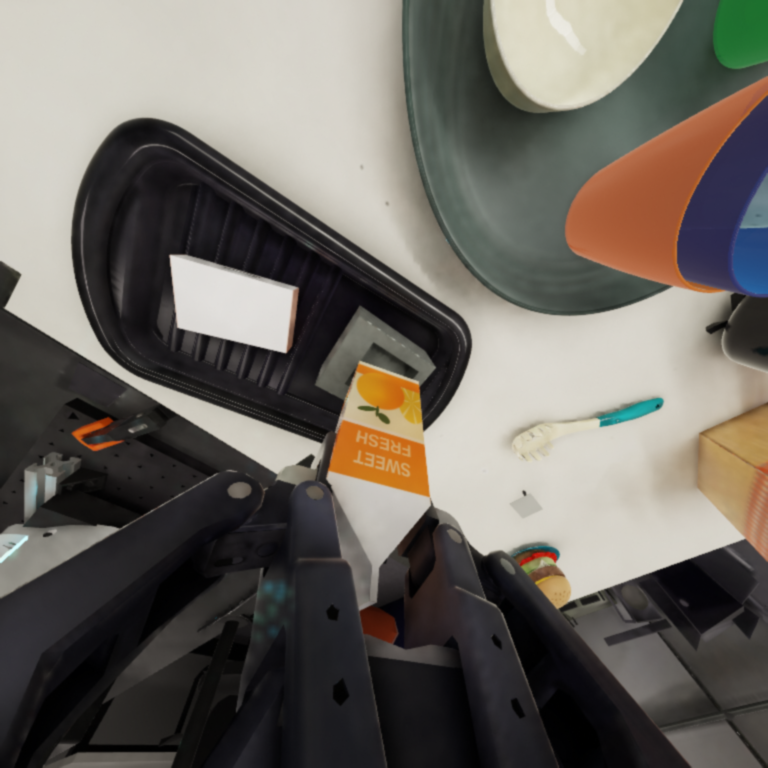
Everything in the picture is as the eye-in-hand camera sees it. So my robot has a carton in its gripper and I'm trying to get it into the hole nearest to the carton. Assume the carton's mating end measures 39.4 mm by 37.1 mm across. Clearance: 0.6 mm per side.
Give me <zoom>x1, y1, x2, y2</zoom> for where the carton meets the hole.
<zoom>230, 280, 580, 630</zoom>
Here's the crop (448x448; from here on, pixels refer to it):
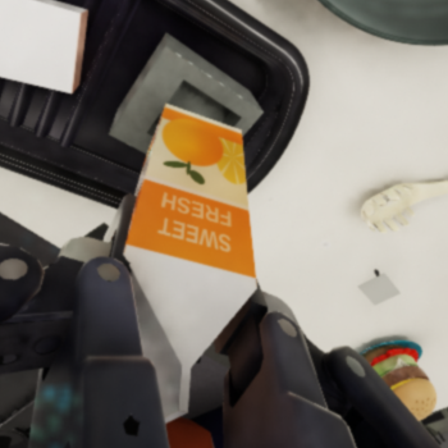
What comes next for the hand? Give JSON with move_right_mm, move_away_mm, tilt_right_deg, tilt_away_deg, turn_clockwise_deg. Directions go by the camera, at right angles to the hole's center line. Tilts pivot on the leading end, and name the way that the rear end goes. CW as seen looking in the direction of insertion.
{"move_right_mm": 2.8, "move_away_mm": 0.0, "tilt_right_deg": 9, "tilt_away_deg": -8, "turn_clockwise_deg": 15}
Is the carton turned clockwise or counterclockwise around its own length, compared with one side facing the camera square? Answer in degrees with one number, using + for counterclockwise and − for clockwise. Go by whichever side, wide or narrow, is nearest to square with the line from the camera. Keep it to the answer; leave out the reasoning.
-15
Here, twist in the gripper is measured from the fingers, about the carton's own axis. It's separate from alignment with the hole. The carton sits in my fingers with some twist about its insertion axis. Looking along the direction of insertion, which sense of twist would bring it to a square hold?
Clockwise
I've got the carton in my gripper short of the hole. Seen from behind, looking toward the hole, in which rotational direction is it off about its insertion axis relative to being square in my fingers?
Counter-clockwise
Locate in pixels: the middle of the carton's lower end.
(191, 143)
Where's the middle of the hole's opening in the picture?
(194, 125)
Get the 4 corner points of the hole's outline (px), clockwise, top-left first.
(183, 79), (242, 117), (203, 164), (146, 132)
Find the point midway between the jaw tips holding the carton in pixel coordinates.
(173, 232)
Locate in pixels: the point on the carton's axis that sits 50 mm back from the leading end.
(181, 227)
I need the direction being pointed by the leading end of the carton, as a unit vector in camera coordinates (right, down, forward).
[0.07, -0.61, 0.79]
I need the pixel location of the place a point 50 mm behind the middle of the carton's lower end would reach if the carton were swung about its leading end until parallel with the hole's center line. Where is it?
(200, 213)
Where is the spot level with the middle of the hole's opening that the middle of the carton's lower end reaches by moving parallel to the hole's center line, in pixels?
(189, 125)
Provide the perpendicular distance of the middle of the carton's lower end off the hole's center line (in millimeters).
2.8 mm
